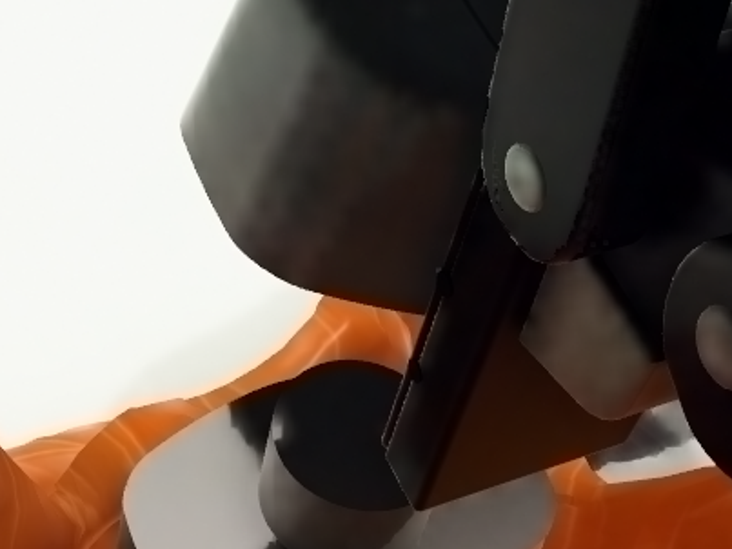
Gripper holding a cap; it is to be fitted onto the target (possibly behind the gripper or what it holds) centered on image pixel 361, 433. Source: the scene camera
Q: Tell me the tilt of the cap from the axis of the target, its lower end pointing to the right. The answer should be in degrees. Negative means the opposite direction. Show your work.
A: Lower end at [435, 178]
10 mm back along its center line: [491, 93]
If it were straight, that would be at [461, 91]
The difference has a component of 29.1 px to the right
At about 12.69 px/mm, that's 29.1 / 12.69 = 2.3 mm
Its rear end leans asin(2.3 / 10) = 13° that way, so its lower end points to the left
=> -13
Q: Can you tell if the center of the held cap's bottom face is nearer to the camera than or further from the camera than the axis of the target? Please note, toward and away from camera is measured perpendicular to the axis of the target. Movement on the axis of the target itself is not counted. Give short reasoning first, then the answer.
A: Lower end at [435, 178], target at [361, 433]
Gap along the axis ≈ 34.0 mm
Pushed straight on, it lands at [366, 413]
Its miss has a component of 19.8 px further from the camera
Scale that way ≈ 8.13 px/mm
Offset = 19.8 / 8.13 = 2.4 mm
=> Further
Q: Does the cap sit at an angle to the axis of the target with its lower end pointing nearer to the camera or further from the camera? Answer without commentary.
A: Nearer
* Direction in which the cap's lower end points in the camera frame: [-0.35, 0.64, 0.68]
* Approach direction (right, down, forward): [-0.10, 0.64, 0.76]
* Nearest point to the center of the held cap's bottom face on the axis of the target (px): [430, 198]
